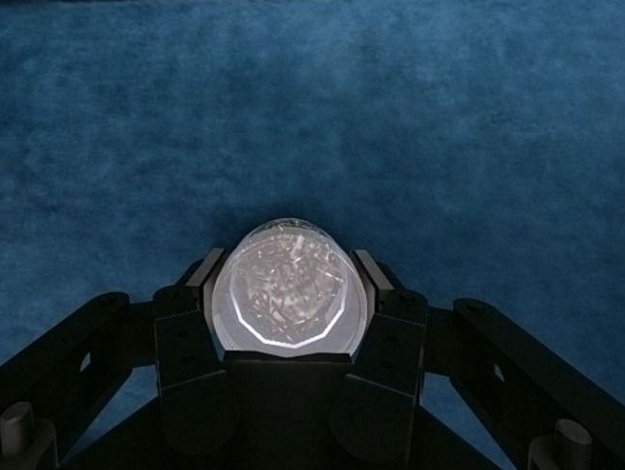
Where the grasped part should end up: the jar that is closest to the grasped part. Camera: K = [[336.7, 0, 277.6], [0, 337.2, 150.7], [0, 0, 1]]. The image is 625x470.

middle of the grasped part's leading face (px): (288, 298)
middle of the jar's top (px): (288, 283)
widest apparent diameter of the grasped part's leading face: 146 px
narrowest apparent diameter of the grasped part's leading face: 139 px
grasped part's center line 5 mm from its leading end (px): (288, 305)
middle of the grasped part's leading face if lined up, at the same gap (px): (288, 290)
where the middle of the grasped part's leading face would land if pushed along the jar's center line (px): (288, 291)
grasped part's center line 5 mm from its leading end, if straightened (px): (288, 301)

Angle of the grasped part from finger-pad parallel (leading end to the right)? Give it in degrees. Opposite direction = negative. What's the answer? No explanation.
0.3

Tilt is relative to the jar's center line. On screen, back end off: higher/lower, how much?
Lower, 14.9°

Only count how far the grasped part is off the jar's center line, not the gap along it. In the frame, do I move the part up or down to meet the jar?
up

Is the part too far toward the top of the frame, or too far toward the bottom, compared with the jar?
Too far toward the bottom
